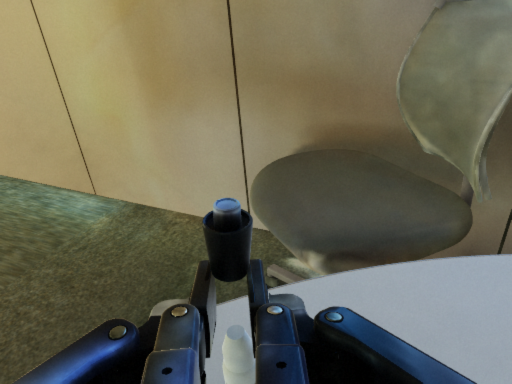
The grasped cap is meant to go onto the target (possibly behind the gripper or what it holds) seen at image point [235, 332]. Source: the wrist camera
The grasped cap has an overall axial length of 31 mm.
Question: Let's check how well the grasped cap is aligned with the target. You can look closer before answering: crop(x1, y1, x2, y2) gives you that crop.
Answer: crop(150, 170, 360, 380)
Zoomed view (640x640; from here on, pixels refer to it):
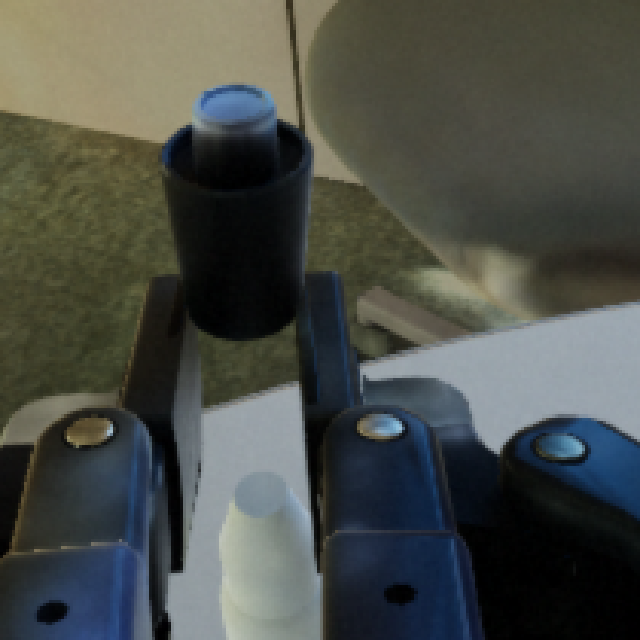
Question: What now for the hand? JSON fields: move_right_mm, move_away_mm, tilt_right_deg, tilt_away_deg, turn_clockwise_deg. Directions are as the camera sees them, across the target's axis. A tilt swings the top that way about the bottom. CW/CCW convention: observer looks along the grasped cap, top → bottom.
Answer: {"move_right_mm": -1.7, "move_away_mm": -3.3, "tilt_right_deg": -4, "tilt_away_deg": -2, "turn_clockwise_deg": 0}
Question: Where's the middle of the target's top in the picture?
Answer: (260, 493)
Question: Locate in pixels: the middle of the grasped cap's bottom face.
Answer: (244, 303)
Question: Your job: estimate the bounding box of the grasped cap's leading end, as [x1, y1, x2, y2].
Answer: [185, 267, 302, 343]
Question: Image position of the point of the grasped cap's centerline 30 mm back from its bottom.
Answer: (233, 106)
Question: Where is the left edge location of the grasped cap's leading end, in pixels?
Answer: (185, 310)
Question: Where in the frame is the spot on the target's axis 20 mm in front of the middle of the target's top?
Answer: (245, 394)
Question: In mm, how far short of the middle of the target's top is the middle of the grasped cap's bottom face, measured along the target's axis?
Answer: 32.9 mm
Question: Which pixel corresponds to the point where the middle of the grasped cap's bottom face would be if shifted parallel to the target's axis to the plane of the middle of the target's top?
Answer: (269, 473)
